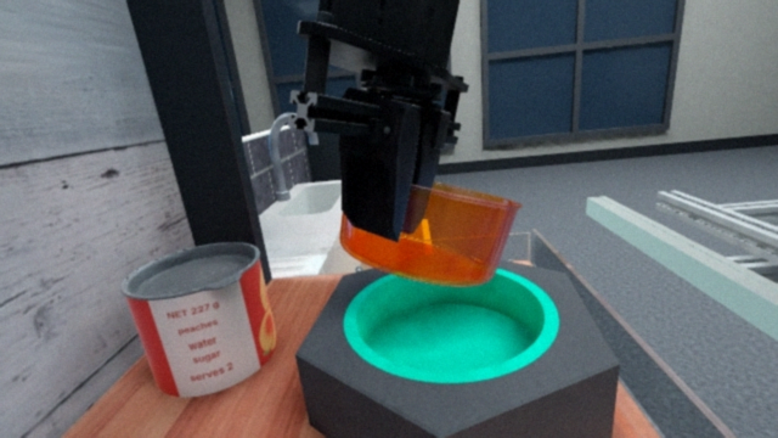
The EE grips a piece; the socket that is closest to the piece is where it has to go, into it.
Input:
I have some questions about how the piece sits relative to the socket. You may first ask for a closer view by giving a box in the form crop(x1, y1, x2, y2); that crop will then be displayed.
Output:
crop(220, 98, 560, 438)
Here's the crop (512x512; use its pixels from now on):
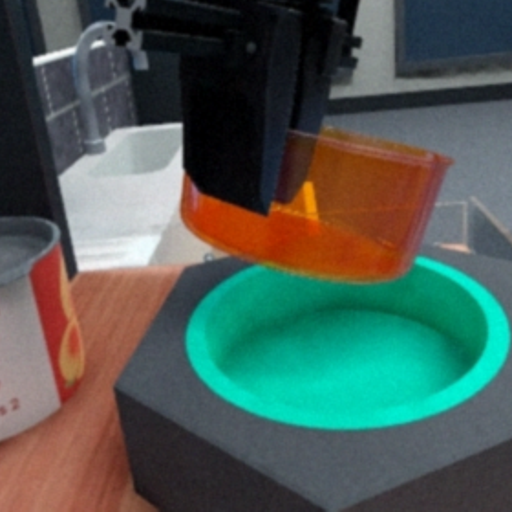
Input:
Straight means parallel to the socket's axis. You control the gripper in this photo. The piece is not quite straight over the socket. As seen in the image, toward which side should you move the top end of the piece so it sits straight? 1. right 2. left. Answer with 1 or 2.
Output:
2
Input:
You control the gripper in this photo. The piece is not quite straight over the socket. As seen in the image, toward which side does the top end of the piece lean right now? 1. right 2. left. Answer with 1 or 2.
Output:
1
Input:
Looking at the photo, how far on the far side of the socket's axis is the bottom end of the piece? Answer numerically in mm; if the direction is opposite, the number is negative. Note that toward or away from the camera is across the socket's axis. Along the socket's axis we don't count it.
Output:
24.2
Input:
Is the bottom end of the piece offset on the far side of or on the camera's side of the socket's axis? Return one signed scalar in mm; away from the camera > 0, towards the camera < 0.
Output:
24.2
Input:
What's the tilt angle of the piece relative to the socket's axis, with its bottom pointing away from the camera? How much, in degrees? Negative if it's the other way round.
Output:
-10.3
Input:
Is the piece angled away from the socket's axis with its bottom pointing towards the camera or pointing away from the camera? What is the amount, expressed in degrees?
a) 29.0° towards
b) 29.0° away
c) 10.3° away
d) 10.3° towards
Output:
d
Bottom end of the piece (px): (293,242)
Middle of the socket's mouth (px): (340,315)
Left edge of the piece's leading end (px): (184,217)
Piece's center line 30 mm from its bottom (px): (313,155)
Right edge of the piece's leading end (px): (404,268)
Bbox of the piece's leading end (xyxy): [181, 210, 405, 287]
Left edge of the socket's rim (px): (204,322)
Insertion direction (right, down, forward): [0.10, 0.95, 0.31]
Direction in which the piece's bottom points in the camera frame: [-0.21, 0.97, 0.16]
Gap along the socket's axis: 13.8 mm
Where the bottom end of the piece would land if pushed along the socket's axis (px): (296,279)
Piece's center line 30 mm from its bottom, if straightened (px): (285,157)
